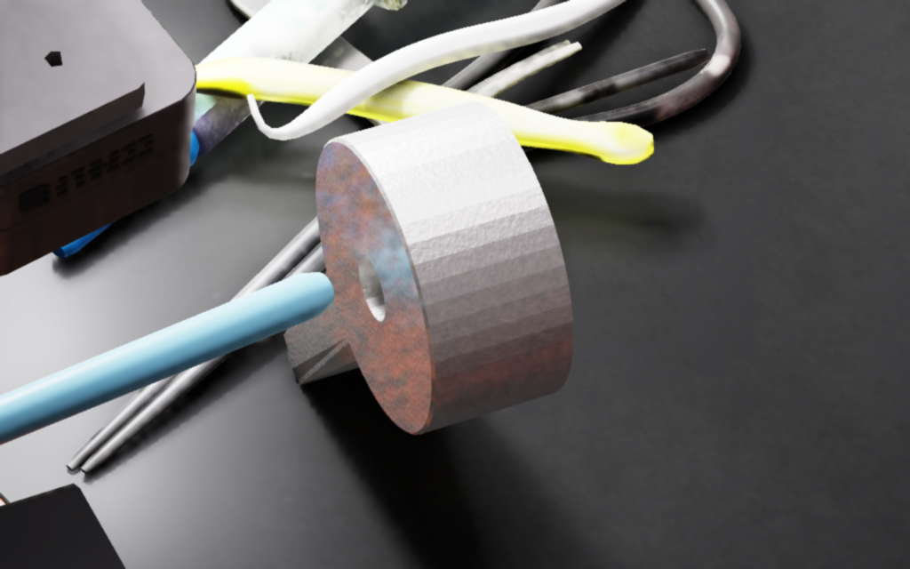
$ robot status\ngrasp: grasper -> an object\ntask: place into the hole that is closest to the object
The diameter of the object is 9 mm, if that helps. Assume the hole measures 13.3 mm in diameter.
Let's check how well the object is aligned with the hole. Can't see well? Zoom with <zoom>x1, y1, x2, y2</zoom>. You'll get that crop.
<zoom>170, 50, 510, 390</zoom>
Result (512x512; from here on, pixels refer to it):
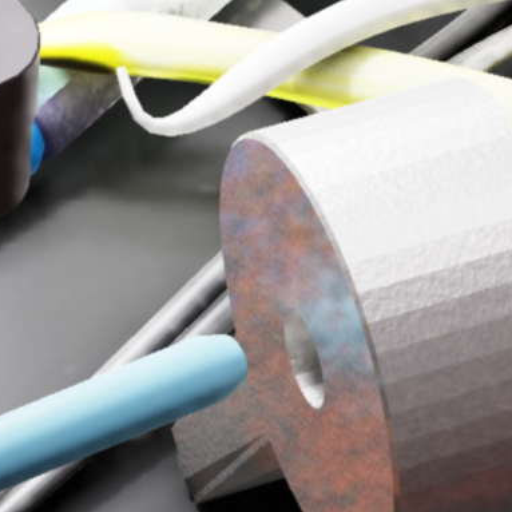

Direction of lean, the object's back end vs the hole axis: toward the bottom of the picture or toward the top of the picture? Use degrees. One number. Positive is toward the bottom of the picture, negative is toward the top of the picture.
5

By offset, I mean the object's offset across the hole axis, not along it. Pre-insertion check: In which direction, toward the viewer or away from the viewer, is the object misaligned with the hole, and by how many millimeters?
Away from the viewer, 7.4 mm

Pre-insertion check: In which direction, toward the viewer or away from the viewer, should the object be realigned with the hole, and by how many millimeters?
Toward the viewer, 7.4 mm

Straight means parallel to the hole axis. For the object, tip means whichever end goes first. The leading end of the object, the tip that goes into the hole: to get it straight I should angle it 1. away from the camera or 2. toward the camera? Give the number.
2

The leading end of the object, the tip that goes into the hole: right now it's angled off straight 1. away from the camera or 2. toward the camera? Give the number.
1

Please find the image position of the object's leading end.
[231, 359]

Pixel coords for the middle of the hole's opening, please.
[303, 357]

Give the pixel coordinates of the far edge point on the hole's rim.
[290, 361]

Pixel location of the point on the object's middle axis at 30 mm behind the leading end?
[41, 436]

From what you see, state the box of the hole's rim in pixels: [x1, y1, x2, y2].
[284, 307, 323, 408]

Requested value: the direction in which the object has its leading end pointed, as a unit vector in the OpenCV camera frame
[0.77, -0.32, 0.55]

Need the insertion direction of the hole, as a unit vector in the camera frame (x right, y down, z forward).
[0.92, -0.27, 0.30]

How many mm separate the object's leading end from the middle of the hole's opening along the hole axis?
7.3 mm

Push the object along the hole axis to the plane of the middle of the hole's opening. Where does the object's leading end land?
[283, 344]

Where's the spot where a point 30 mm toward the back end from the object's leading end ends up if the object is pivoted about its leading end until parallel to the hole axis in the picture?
[11, 423]

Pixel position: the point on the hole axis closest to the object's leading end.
[250, 373]
